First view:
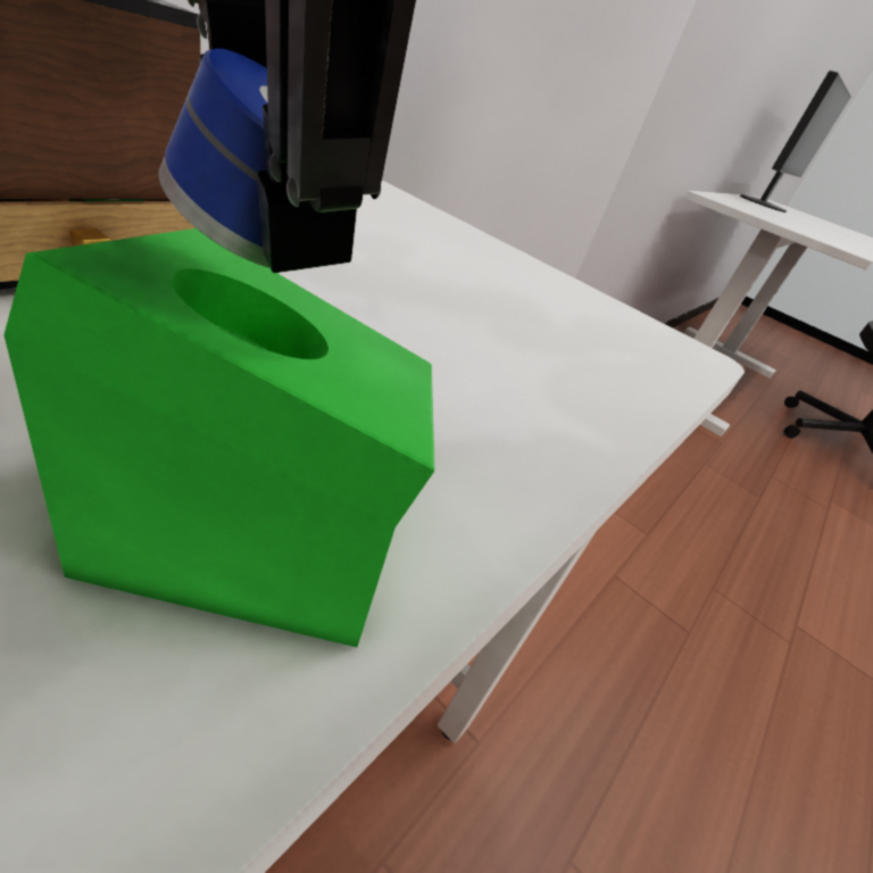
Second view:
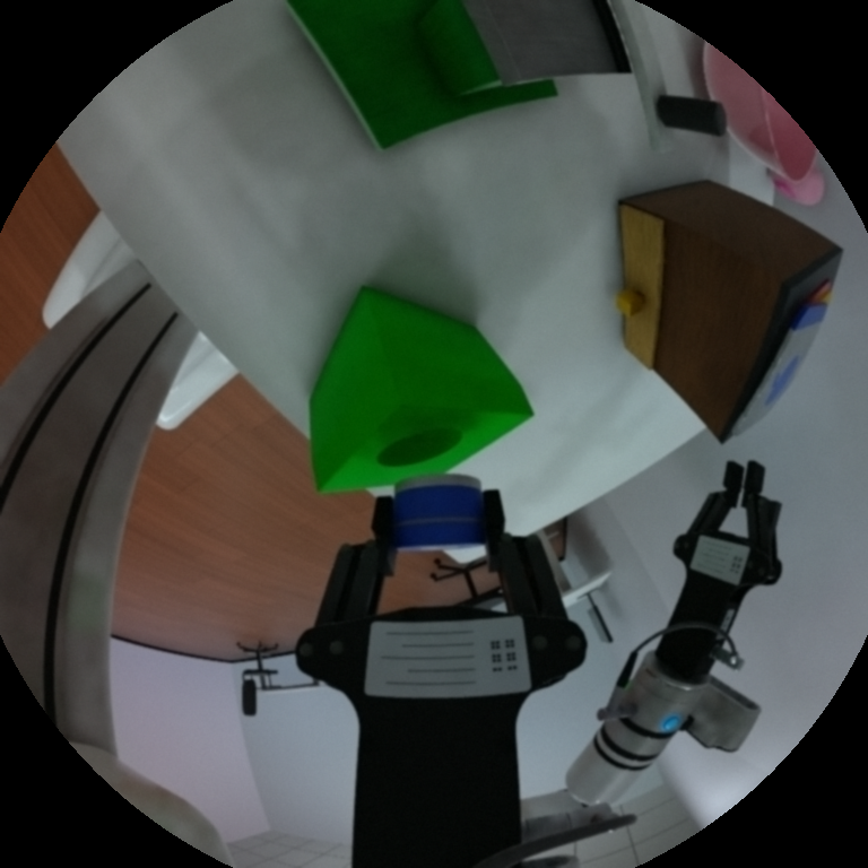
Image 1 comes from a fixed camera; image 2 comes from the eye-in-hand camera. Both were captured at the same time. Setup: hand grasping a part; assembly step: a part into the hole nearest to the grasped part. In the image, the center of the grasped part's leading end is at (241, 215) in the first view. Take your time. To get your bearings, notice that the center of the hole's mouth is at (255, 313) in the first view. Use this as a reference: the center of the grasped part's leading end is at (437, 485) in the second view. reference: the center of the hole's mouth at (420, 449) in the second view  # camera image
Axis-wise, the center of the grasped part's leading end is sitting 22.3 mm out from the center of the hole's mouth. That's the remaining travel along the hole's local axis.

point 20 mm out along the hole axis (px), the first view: (286, 247)
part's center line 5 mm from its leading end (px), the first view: (250, 198)
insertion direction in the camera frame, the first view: [-0.52, 0.78, 0.35]
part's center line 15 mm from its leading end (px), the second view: (439, 519)
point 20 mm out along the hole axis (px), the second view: (432, 487)
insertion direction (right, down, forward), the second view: [-0.30, -0.89, 0.35]
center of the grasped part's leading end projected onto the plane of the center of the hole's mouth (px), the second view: (422, 439)
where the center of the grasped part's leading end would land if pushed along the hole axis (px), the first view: (207, 295)
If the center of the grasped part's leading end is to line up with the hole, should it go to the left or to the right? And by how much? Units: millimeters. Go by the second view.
2.6 mm left
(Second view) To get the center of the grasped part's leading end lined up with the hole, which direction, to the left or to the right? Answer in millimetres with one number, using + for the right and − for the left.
-2.6
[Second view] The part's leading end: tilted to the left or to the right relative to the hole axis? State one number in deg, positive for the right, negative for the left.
15
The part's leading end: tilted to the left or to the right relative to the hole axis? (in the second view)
right
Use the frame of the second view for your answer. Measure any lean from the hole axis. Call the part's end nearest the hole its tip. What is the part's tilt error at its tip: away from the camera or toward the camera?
The tip is off by 3° away from the camera.
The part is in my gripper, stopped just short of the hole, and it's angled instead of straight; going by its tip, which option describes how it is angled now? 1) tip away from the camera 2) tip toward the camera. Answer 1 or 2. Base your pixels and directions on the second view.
1
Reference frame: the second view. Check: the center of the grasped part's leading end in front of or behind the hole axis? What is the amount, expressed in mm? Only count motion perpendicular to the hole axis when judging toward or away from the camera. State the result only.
12.6 mm in front
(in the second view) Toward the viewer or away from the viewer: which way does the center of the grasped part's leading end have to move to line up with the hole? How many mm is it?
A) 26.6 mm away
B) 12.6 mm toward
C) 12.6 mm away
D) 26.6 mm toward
C
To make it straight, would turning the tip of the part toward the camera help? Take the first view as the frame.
Yes
